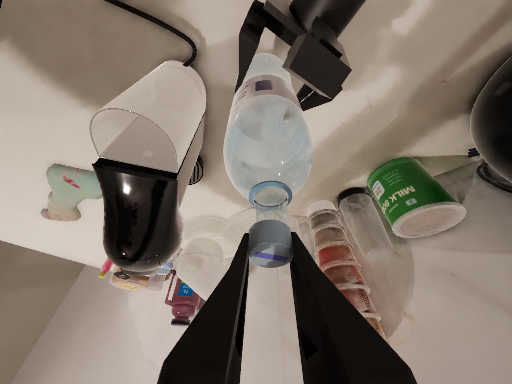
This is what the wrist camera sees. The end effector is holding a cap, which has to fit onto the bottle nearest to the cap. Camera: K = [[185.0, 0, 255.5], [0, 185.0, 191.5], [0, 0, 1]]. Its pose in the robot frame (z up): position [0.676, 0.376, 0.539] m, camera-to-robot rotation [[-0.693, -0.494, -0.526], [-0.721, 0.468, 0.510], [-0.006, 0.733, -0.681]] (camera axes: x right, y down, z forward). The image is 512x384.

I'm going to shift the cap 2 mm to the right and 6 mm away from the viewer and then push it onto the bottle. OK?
Not yet. That move goes the wrong way. Swing the cap's tail end 8° away from the viewer, pivoting on its leading end. Shift the cap 2 mm to the right and 6 mm toward the viewer. Then slide it straight on.
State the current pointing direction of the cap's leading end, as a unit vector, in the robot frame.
[-0.11, 0.08, -0.99]
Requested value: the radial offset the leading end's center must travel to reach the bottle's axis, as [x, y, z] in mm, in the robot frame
[3.1, -5.0, 0.0]
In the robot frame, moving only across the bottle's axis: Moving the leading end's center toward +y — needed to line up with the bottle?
no
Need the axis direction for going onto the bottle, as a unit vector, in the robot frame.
[0.00, 0.00, -1.00]
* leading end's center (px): (269,233)
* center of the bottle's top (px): (271,218)
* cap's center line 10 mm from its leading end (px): (270,246)
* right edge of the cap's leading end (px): (291,233)
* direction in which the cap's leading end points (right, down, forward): [0.02, -0.64, 0.77]
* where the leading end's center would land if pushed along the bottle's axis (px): (269,223)
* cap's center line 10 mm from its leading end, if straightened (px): (270,247)
